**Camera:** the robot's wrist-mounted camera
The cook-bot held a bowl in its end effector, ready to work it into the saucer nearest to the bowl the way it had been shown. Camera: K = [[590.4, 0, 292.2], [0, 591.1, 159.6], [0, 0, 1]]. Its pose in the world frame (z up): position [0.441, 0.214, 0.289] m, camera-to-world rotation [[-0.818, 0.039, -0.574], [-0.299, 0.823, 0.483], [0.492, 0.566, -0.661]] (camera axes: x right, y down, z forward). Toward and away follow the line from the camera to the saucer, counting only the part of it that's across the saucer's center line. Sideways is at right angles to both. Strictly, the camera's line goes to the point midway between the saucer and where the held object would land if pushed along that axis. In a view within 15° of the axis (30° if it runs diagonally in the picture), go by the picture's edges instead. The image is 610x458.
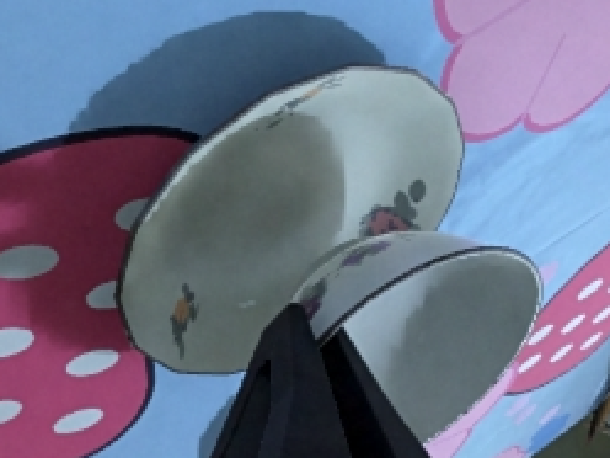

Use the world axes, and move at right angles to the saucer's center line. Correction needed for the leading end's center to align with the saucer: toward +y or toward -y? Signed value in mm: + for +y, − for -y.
-17.1

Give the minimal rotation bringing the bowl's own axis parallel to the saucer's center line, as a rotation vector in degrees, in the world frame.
[-3, -4, 0]

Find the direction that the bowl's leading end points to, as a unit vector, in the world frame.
[-0.08, 0.05, -1.00]

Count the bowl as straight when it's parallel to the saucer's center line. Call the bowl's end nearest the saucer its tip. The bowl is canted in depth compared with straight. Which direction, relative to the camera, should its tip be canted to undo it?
Toward the camera

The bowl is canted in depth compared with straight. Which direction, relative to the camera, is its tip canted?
Away from the camera

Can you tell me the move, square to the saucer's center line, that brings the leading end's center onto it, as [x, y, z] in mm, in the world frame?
[16.8, -17.1, 0.0]

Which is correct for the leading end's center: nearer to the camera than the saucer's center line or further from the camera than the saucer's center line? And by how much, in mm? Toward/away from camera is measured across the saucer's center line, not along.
24.0 mm further

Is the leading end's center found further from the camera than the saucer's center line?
yes

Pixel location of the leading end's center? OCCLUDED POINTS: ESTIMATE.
(345, 285)

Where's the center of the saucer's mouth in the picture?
(312, 241)

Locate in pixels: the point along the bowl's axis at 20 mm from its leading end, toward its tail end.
(379, 332)

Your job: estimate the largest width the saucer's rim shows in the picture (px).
388

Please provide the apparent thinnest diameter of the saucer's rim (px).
223

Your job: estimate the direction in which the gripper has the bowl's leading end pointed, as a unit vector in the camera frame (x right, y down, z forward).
[-0.44, -0.53, 0.73]

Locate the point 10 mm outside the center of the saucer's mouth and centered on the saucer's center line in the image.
(330, 264)

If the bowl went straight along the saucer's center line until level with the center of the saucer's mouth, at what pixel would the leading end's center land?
(336, 274)
